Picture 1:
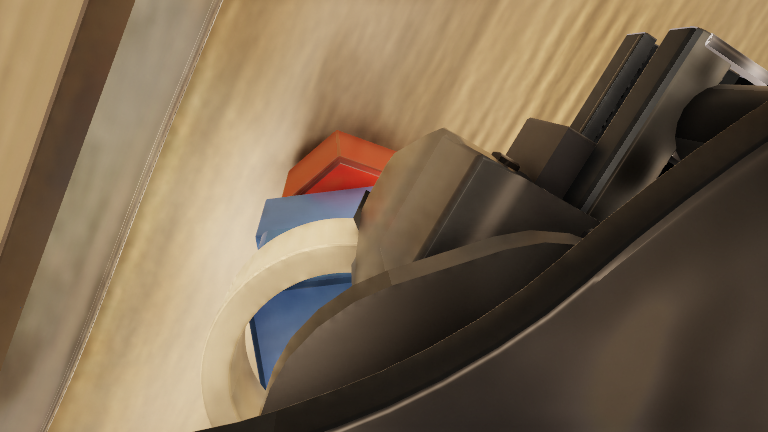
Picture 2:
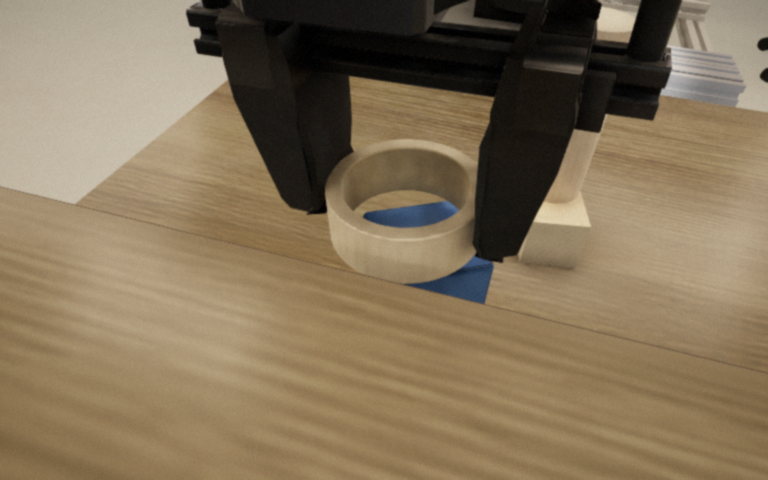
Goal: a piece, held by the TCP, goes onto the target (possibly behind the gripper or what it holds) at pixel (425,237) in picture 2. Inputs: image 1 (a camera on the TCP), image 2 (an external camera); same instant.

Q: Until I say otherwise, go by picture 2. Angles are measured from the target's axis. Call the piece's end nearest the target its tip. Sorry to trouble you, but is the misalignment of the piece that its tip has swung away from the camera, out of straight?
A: Yes
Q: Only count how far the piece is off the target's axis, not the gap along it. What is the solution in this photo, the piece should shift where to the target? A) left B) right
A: B
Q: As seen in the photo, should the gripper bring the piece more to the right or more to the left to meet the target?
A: It should bring it more to the right.
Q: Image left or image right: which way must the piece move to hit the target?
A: Image right
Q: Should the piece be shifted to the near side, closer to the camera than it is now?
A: No
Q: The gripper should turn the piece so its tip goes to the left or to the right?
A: So the tip goes to the left.
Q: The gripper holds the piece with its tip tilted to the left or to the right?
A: The tip is tilted to the right.
